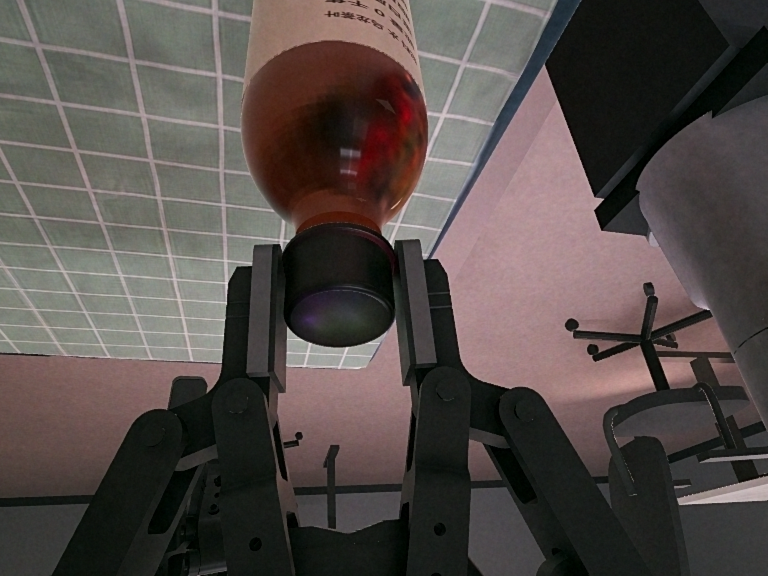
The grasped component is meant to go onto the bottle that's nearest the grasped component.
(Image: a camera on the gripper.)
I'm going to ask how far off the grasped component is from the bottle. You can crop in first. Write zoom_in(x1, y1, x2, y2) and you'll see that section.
zoom_in(250, 140, 470, 360)
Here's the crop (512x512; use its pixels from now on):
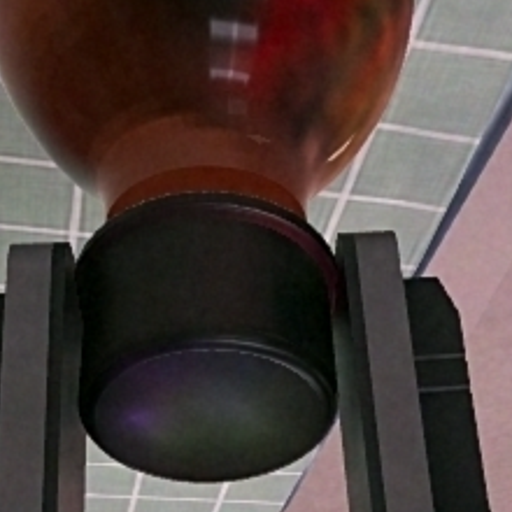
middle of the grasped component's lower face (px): (208, 285)
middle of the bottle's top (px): (207, 231)
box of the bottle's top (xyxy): [104, 165, 307, 288]
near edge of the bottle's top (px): (205, 165)
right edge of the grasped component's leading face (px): (339, 283)
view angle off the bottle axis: 53 degrees
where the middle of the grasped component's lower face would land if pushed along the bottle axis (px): (206, 233)
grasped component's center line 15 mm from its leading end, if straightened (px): (210, 388)
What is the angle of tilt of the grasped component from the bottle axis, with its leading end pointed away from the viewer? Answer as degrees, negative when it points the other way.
7
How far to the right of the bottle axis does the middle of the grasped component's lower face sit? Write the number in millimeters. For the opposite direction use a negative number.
0
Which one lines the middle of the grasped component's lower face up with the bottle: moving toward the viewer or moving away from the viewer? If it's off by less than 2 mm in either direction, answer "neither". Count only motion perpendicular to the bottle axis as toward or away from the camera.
neither
